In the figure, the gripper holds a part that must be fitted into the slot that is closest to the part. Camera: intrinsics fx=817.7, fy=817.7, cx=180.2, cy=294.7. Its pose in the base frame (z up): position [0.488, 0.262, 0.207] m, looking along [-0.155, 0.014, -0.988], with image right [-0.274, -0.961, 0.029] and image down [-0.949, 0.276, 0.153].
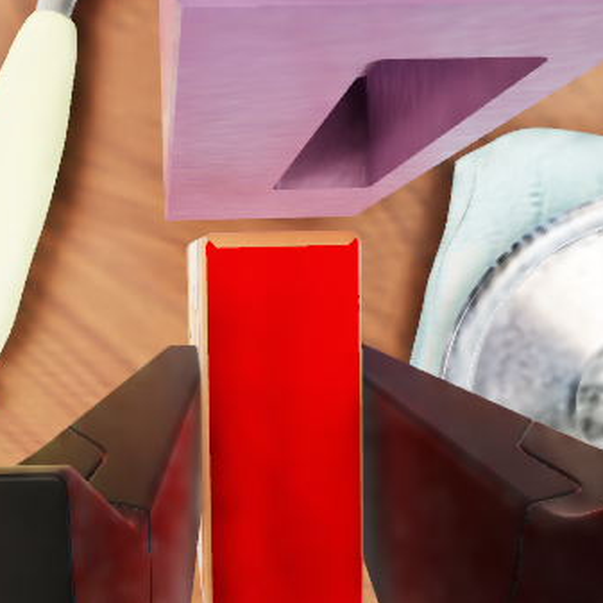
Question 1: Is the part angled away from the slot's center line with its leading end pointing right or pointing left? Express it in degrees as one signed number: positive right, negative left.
+1
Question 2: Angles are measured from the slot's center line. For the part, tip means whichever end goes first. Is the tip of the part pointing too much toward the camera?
Yes
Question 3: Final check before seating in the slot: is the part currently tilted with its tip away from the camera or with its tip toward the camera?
It is tilted with its tip 6° toward the camera.
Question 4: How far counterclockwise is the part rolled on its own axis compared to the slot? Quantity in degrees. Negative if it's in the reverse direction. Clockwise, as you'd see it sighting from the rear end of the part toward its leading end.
+1
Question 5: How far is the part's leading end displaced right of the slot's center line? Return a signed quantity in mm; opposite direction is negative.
-18.0
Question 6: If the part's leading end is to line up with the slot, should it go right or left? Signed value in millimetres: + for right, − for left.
+18.0
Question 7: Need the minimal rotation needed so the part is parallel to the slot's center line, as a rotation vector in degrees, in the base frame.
[2, 6, 0]
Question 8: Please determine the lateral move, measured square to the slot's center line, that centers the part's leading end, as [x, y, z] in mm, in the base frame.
[-3.4, -17.1, 4.9]
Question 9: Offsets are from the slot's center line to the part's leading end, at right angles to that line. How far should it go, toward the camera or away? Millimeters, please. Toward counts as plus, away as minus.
+1.7 mm
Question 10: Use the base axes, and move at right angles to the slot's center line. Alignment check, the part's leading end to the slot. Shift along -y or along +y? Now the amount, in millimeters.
17.1 mm -y
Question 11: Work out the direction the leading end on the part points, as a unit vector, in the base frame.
[0.96, -0.26, -0.10]
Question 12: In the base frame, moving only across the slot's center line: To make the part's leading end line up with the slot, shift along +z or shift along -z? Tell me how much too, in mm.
4.9 mm +z
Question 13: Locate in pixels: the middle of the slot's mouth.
[369, 143]
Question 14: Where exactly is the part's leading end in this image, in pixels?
[249, 238]
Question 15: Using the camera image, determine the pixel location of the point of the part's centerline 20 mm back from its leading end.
[251, 370]
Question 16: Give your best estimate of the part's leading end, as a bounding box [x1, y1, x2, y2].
[186, 229, 363, 242]
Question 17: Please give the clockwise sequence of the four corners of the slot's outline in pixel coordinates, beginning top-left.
[370, 59], [554, 56], [369, 187], [271, 189]
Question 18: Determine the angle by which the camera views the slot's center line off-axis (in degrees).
77
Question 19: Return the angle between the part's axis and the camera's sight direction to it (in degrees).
89
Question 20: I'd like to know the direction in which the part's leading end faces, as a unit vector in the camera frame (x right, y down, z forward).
[-0.02, -1.00, -0.05]
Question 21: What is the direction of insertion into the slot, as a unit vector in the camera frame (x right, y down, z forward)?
[-0.03, -1.00, 0.05]
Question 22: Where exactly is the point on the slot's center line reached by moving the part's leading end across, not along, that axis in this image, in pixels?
[373, 231]
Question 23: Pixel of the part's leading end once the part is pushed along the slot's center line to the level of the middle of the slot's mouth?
[246, 153]
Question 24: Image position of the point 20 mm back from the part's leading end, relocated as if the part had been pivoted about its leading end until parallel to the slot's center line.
[253, 371]
